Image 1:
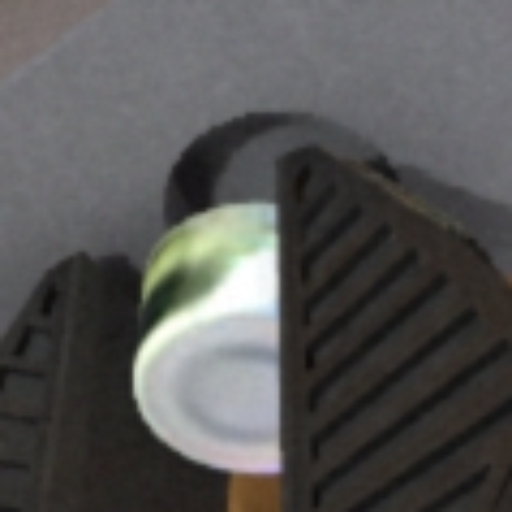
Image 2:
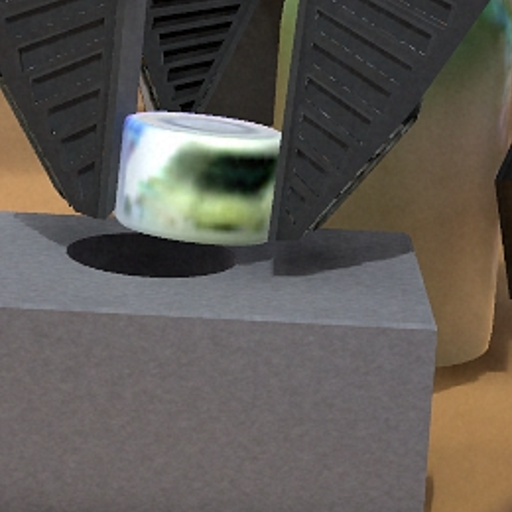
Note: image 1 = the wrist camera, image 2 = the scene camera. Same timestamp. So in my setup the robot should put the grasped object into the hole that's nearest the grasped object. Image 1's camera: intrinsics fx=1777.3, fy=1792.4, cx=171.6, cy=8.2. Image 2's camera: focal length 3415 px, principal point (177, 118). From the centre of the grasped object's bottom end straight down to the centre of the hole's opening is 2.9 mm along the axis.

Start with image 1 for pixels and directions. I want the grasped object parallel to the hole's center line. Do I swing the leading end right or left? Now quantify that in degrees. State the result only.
right, 1°
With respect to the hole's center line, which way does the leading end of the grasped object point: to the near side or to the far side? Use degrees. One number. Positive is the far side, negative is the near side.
-6
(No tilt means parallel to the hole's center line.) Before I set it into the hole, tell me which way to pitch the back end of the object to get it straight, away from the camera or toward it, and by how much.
Toward the camera by 6°
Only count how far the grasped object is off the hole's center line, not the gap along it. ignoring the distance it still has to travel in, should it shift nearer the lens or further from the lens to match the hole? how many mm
nearer the lens, 6.4 mm
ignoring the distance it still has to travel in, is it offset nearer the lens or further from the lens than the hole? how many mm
further from the lens, 6.4 mm
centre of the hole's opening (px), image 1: (283, 212)
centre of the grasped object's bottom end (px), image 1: (260, 281)
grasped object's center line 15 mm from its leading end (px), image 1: (255, 398)
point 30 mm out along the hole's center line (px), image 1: (273, 426)
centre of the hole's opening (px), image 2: (152, 254)
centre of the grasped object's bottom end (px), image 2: (194, 230)
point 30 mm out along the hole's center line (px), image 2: (164, 43)
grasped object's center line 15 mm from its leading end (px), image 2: (207, 124)
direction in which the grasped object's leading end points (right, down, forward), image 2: [-0.12, 0.98, 0.13]
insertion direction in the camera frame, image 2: [-0.06, 0.97, 0.22]
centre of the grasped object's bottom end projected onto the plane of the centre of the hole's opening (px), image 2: (192, 250)
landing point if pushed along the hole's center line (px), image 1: (261, 262)
